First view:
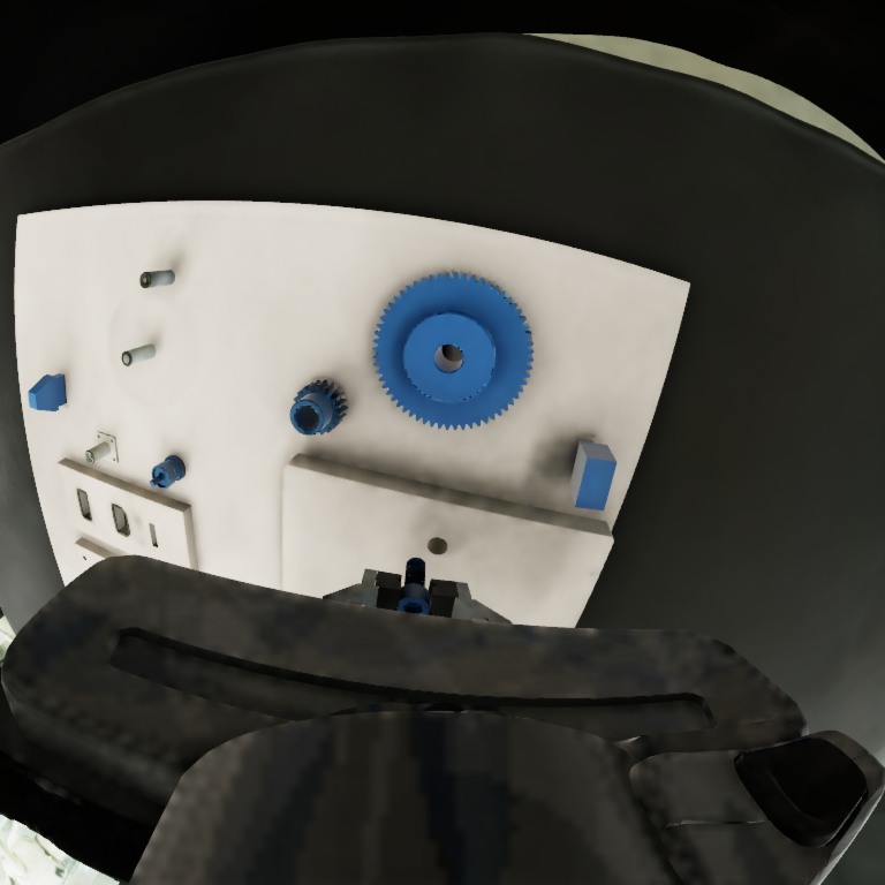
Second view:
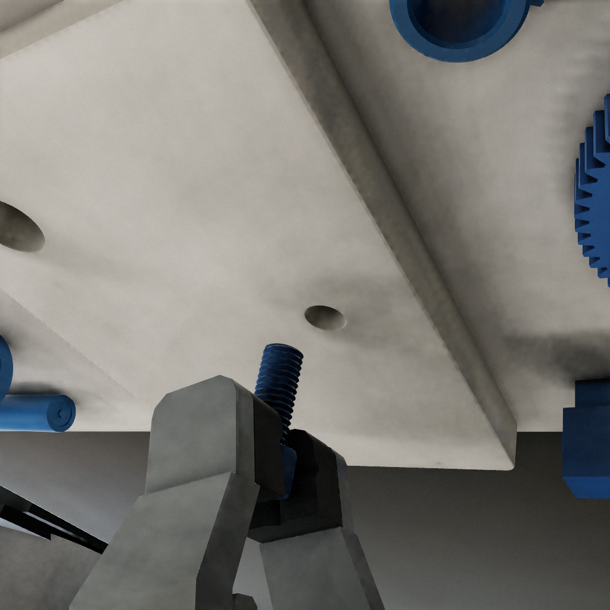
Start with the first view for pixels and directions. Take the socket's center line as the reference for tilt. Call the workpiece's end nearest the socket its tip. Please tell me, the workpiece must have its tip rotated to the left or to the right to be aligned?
To the right.
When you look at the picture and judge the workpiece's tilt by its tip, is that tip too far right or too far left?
The tip is too far left.
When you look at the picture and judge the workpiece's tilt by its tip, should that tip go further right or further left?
The tip should go further right.
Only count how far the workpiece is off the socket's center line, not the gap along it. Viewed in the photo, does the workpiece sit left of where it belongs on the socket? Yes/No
Yes
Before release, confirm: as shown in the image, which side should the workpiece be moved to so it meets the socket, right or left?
Right
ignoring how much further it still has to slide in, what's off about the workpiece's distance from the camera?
it's too far
